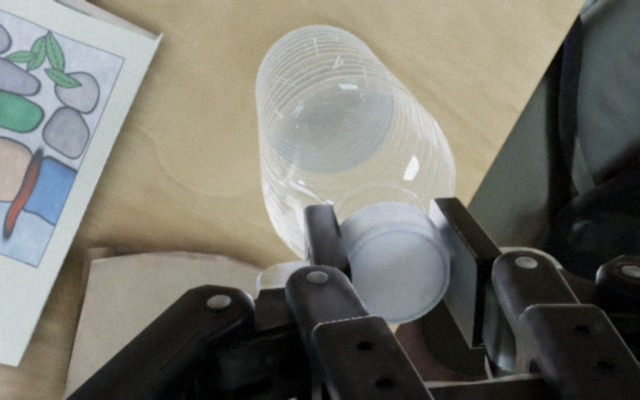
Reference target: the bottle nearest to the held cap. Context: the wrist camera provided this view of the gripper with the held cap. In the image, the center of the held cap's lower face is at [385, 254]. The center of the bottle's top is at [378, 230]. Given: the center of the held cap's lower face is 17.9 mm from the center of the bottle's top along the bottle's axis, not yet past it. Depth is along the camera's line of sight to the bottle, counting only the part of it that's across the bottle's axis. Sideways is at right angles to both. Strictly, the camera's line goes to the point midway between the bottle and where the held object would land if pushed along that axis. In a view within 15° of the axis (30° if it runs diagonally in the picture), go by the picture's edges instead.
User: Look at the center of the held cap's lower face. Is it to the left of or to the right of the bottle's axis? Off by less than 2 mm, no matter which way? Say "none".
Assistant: none

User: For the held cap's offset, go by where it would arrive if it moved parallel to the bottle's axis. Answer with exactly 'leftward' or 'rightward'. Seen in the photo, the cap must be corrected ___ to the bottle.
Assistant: rightward

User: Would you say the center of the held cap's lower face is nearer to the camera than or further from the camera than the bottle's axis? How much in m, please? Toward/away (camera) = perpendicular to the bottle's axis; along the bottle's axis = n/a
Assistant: Nearer, 0.0022 m

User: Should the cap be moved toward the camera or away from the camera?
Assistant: away from the camera

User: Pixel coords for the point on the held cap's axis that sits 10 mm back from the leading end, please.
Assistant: [393, 273]

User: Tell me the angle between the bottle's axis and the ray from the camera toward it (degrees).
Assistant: 27°

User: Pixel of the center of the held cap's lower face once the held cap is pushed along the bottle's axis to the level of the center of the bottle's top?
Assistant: [372, 224]

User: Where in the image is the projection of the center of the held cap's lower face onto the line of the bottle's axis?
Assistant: [391, 260]
